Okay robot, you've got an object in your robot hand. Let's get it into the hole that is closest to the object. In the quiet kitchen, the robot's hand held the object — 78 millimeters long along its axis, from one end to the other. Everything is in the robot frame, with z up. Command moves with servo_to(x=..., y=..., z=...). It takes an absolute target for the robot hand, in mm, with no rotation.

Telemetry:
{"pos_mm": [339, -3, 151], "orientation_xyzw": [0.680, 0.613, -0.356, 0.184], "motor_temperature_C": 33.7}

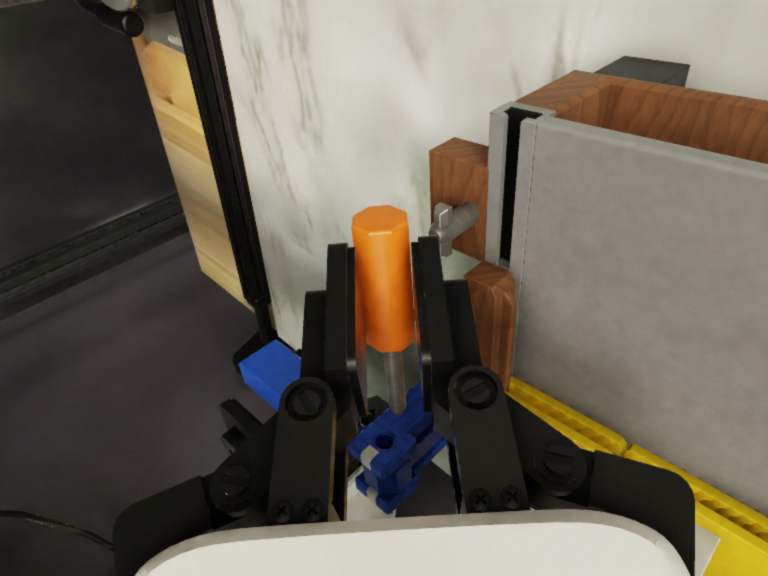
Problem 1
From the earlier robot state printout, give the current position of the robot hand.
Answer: [339, -3, 151]
